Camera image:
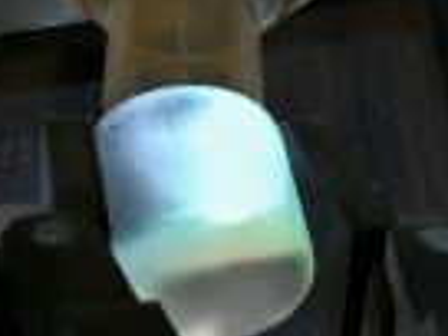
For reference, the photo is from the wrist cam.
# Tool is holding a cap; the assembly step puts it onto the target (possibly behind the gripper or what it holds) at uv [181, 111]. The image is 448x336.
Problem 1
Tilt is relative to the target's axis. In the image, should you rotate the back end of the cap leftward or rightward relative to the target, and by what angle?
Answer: Leftward, 7°
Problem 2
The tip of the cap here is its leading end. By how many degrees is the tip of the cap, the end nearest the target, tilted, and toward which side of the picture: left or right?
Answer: 7° to the left
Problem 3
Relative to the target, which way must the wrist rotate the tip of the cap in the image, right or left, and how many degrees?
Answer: Right, 7 degrees
